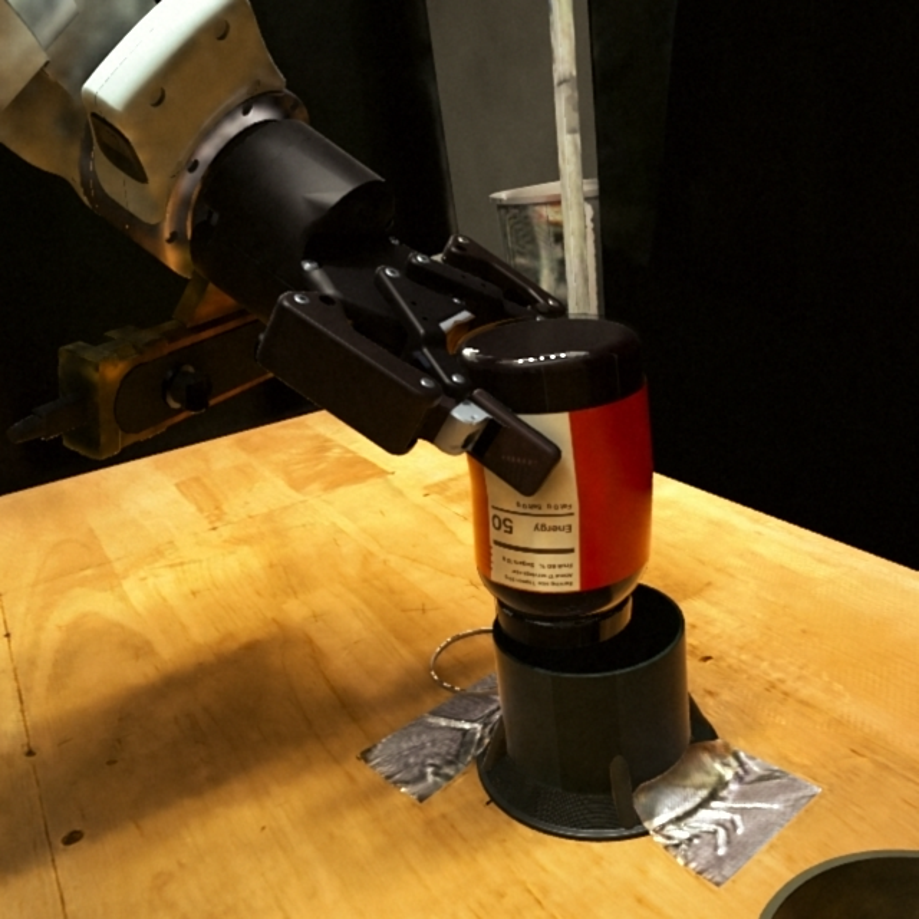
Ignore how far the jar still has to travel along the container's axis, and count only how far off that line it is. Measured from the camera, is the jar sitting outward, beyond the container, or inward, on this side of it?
Outward
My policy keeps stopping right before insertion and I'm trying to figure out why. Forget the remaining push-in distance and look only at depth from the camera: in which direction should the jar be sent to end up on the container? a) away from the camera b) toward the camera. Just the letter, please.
b
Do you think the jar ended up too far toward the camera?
No
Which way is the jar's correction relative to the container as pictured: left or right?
Right
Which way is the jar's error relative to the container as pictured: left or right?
Left
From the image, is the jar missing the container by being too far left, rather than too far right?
Yes
